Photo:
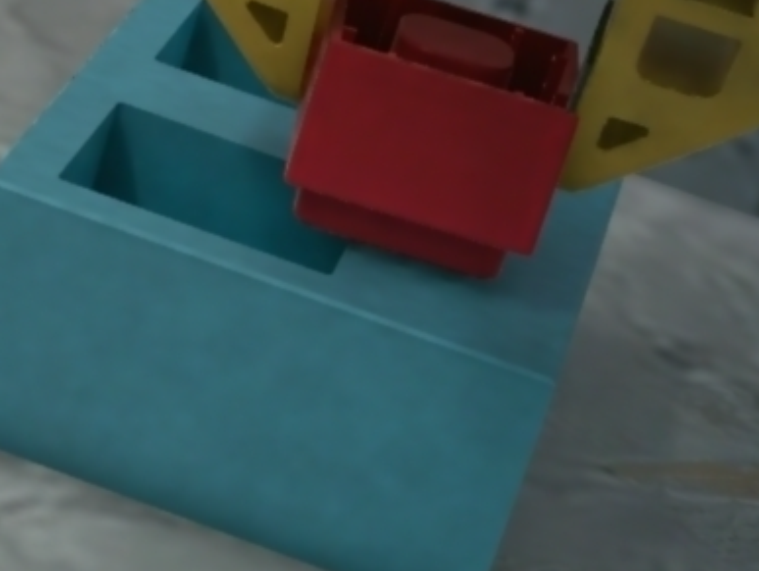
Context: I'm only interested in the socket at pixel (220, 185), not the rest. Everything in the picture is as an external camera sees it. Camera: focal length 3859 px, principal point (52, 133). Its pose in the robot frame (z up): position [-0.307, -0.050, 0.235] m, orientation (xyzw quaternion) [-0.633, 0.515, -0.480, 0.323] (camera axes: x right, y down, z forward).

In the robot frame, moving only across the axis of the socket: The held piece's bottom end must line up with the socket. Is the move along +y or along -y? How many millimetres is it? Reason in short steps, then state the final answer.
Move right ≈ -22.4 mm, along [-0.16, -0.99, 0.00]
Move to the far side ≈ -5.2 mm, along [0.99, -0.16, 0.00]
y: -22.4 × -0.99 + -5.2 × -0.16 = 23.0 mm
Final answer: +y, 23.0 mm
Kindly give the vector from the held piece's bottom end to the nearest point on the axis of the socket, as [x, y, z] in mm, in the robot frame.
[-1.5, 22.9, 0.0]
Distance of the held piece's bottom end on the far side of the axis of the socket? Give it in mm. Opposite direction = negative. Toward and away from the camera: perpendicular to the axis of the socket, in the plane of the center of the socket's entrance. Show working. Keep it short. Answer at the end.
Leading end at (398, 218), socket at (220, 185)
Gap along the axis ≈ 1.5 mm
Pushed straight in, it lands at (394, 228)
Its miss has a component of 13.6 px to the far side
Scale that way ≈ 2.62 px/mm
Offset = 13.6 / 2.62 = 5.2 mm
Final answer: +5.2
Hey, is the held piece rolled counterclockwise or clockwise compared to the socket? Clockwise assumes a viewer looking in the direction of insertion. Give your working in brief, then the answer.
Across its leading end, its midline runs from (297, 186) to (499, 249)
Matched to the socket, that would run from (298, 183) to (498, 253)
So it's rolled about 7° counterclockwise
Final answer: counterclockwise
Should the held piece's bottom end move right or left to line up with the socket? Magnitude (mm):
left, 22.4 mm
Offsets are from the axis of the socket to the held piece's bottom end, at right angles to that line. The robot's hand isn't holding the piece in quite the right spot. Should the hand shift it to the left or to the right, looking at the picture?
It should shift it to the left.
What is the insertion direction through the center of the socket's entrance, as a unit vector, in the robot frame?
[0.00, 0.00, -1.00]
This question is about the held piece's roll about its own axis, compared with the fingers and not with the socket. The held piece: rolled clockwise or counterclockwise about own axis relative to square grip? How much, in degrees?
counterclockwise, 6°
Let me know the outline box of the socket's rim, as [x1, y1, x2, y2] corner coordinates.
[56, 100, 376, 276]
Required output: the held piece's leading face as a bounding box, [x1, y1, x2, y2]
[290, 153, 500, 286]
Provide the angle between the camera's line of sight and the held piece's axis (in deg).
71°
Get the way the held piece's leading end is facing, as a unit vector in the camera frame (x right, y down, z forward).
[-0.27, 0.90, 0.33]
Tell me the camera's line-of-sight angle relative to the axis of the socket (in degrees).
71°
